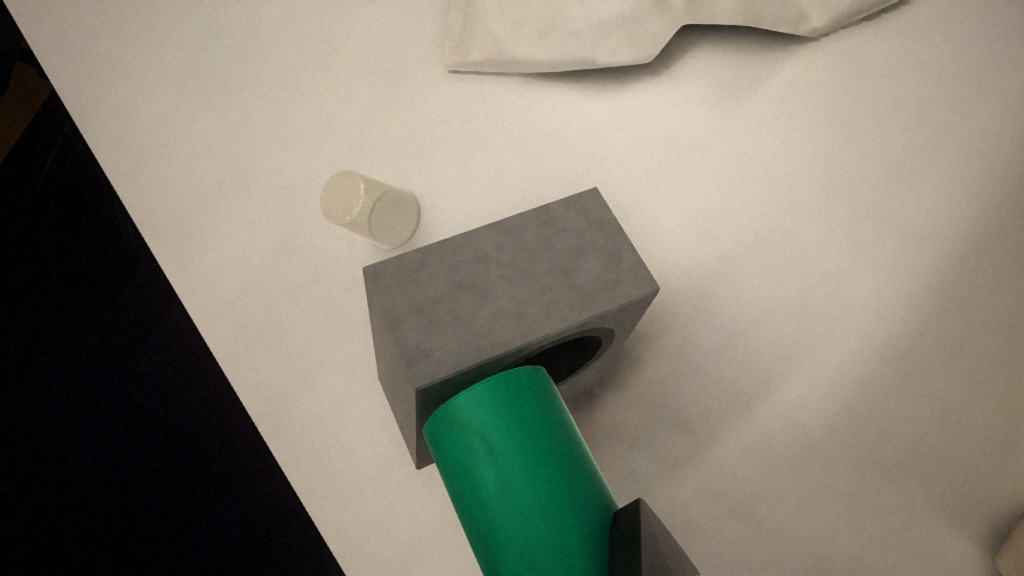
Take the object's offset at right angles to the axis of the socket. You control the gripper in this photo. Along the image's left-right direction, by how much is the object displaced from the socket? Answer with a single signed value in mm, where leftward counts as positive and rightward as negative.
+14.5 mm
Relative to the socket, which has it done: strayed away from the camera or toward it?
toward
